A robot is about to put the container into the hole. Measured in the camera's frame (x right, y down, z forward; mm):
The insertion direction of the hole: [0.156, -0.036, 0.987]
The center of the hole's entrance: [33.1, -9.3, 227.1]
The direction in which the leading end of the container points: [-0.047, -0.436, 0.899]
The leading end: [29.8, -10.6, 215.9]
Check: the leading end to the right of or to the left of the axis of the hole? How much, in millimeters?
left, 1 mm
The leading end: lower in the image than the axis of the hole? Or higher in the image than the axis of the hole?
higher
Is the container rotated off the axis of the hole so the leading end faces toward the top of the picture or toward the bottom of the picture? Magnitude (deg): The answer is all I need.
up, 24 degrees
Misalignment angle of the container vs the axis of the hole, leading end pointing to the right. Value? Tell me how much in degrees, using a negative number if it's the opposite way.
-11
